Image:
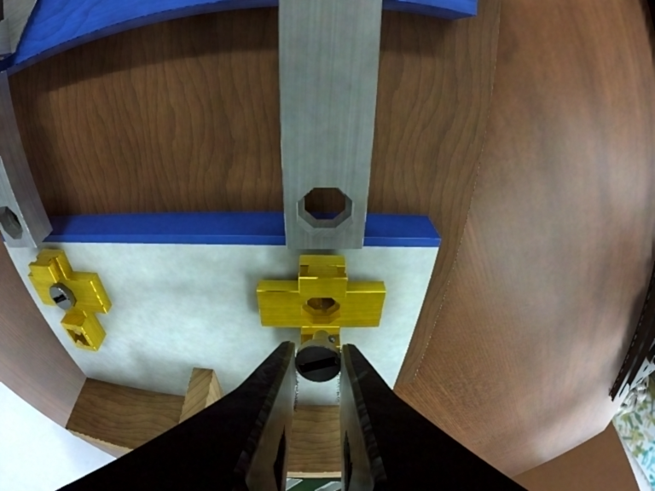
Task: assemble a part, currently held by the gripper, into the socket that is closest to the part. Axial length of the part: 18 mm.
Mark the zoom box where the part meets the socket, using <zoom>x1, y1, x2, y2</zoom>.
<zoom>260, 280, 390, 410</zoom>
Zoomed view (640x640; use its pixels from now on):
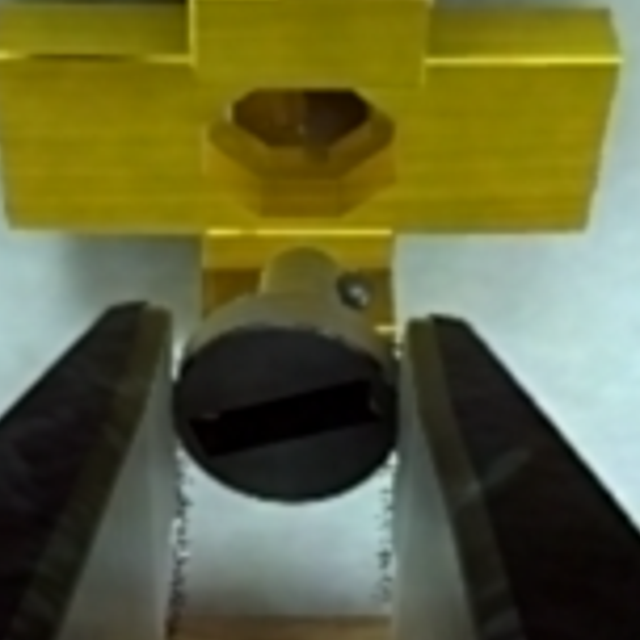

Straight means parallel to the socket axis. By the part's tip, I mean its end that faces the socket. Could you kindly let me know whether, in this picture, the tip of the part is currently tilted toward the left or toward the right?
The tip is tilted toward the right.

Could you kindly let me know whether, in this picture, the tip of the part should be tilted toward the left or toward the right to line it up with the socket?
The tip should be tilted toward the left.

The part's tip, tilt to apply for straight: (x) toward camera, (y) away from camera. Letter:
x

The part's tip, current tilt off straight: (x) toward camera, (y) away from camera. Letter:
y

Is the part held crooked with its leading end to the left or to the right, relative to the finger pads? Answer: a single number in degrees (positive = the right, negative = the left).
3

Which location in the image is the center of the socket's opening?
[301, 154]

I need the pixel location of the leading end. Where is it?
[305, 272]

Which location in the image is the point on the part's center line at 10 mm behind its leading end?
[295, 347]

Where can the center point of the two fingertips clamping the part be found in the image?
[288, 380]

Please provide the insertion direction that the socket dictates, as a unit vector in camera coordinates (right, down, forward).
[-0.03, -0.56, 0.83]

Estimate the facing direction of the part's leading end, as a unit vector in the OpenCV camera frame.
[0.05, -0.25, 0.97]

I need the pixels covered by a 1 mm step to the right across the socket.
12.9

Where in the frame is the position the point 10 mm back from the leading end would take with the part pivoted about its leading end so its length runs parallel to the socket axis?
[308, 383]

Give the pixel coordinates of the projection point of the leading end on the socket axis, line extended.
[304, 273]

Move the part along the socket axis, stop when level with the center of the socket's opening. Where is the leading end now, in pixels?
[302, 153]
